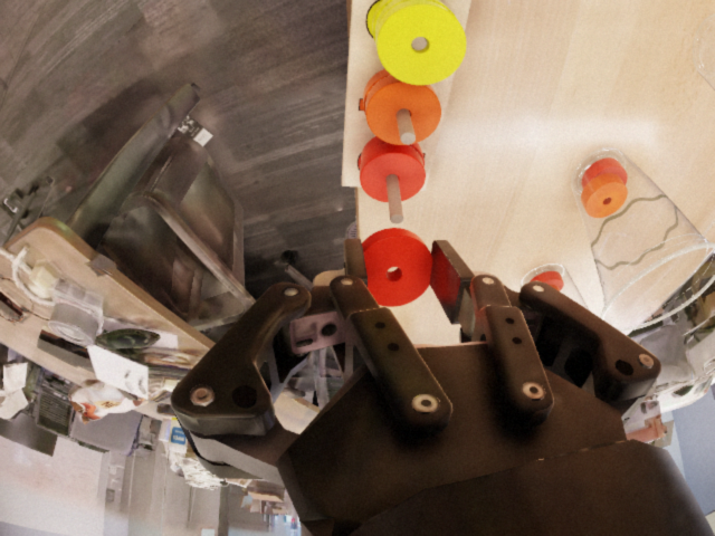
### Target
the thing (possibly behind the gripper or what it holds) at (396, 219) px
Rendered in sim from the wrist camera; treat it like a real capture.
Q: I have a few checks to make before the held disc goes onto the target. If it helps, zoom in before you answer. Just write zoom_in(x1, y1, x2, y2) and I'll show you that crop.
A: zoom_in(330, 190, 470, 330)
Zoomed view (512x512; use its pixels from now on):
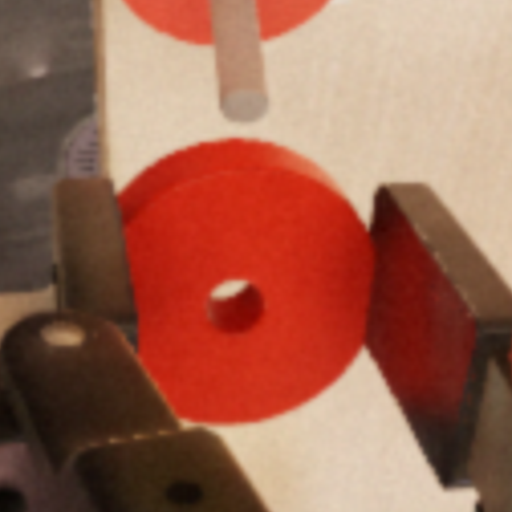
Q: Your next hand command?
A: Tilt the held disc's rear end 8.2° left and 25.9° farther from the camera, pivoting on its leading end. Move the held disc 4.7 mm right and 8.3 mm closer to the camera. Then slide it straight on.
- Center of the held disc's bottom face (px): (226, 267)
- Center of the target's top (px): (245, 108)
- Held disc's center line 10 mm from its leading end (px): (240, 303)
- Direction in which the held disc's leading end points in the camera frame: [-0.09, -0.45, 0.89]
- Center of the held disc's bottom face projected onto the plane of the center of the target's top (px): (215, 152)
